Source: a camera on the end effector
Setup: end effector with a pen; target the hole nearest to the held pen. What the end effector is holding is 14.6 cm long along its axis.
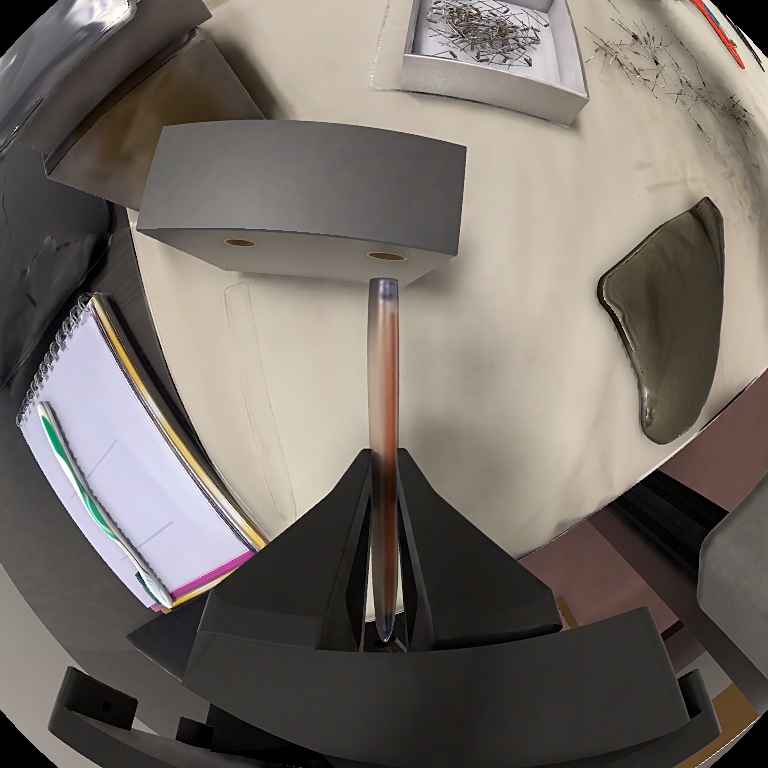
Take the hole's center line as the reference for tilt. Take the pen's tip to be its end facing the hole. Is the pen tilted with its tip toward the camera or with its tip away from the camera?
It's tilted 4° with its tip away from the camera.
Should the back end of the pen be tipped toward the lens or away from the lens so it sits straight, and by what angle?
Away from the lens, 4°
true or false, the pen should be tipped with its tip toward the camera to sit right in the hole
true
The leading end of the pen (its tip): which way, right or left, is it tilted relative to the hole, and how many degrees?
Left, 7°
